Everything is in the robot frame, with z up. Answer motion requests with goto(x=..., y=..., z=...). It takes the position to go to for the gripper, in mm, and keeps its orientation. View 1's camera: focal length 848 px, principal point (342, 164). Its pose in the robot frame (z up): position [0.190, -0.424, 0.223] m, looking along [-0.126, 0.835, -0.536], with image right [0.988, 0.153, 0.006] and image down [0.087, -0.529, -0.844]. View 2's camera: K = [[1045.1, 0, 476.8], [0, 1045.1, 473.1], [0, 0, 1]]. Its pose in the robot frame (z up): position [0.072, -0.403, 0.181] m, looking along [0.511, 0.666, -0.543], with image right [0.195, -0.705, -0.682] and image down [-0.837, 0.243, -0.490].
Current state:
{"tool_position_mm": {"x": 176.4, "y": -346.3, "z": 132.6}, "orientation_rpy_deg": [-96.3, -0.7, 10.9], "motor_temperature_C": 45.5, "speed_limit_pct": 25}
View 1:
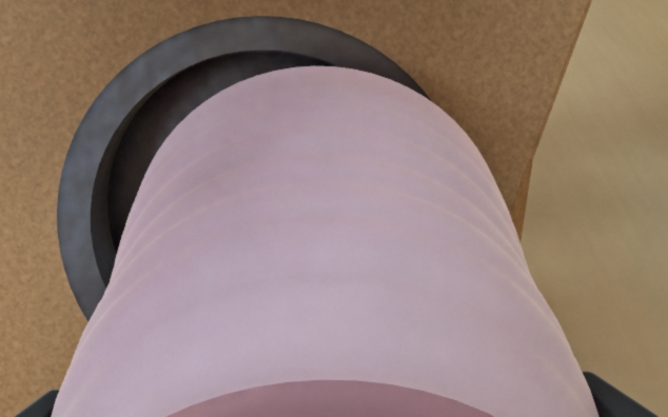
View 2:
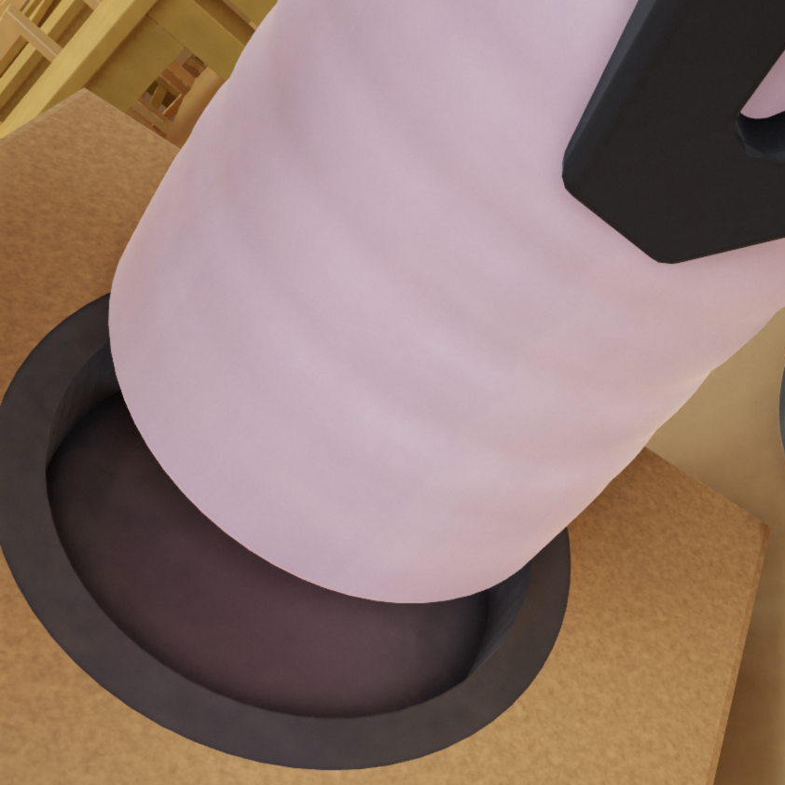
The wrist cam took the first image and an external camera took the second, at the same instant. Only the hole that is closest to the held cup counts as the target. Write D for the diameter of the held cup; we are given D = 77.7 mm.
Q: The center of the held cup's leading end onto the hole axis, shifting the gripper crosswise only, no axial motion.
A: goto(x=164.7, y=-348.1, z=134.1)
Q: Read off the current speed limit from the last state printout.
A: 25%
